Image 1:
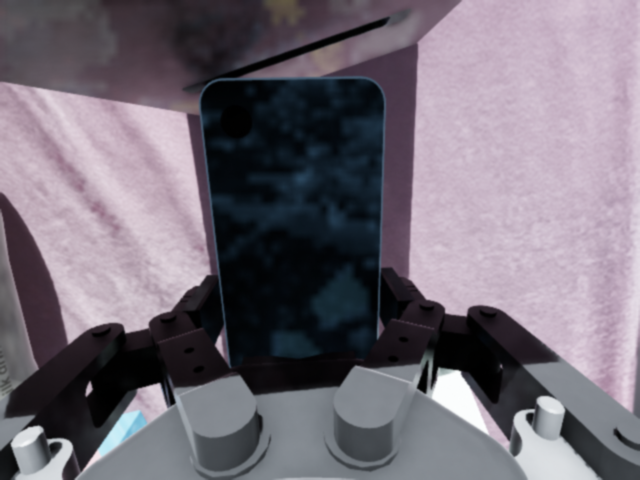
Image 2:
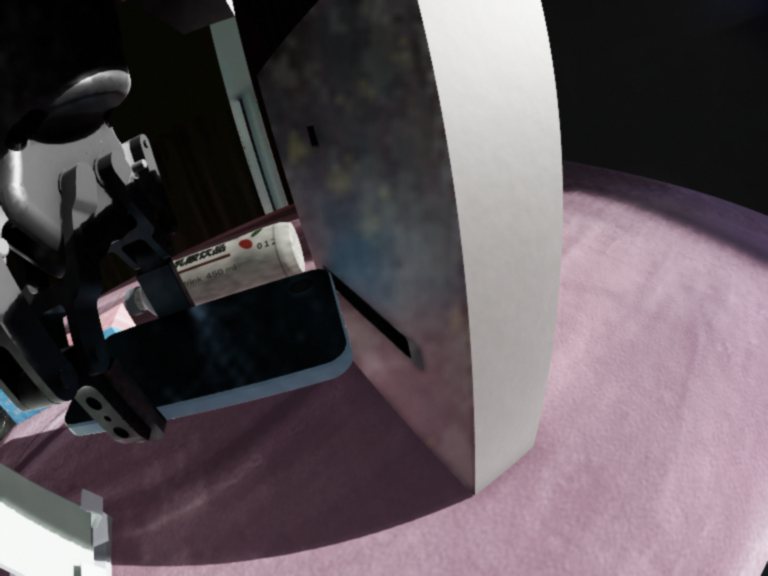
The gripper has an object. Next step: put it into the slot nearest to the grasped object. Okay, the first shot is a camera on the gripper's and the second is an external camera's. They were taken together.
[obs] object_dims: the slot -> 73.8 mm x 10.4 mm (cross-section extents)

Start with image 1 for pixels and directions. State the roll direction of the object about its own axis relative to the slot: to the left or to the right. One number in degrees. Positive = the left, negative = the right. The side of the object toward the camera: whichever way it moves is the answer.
-3

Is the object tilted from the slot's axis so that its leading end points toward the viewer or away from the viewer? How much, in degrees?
2 degrees away

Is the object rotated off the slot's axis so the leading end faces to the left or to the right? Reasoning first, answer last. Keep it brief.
Leading end at [292, 78]
50 mm back along its center line: [297, 207]
If it were straight, that would be at [329, 201]
The difference has a component of 31.8 px to the left
At about 2.34 px/mm, that's 31.8 / 2.34 = 13.6 mm
Its back end leans asin(13.6 / 50) = 16° that way, so its leading end points to the right
So: right

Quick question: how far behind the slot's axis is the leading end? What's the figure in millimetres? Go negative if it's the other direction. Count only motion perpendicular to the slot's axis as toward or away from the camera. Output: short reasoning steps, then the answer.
Image 1: leading end at [292, 78], slot at [294, 53]
Image 2: leading end at [340, 308], slot at [361, 307]
Let g be the gap along the axis, d the offset away from image 1's camera, and s the offset to the right in image 1
s ≈ -3.4 mm
In image 1 it looks 7.6 mm out along the axis: 0.98 g + 0.22 d = 7.6
In image 2 it looks -3.6 mm across the axis (down is positive): 0.82 d + 0.57 s = -3.6
Solving: g = 8.2 mm, d = -2.0 mm
So: -2.0
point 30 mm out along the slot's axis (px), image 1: [317, 132]
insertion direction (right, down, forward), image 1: [-0.30, -0.91, -0.29]
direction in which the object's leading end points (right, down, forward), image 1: [-0.03, -0.96, -0.28]
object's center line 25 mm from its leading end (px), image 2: [285, 324]
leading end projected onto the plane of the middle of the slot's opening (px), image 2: [357, 300]
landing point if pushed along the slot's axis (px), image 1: [284, 55]

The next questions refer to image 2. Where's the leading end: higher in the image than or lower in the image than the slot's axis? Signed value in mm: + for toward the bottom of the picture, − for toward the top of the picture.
-3.6

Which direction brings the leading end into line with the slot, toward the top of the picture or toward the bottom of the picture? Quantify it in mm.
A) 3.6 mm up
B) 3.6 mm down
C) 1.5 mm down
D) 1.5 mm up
B
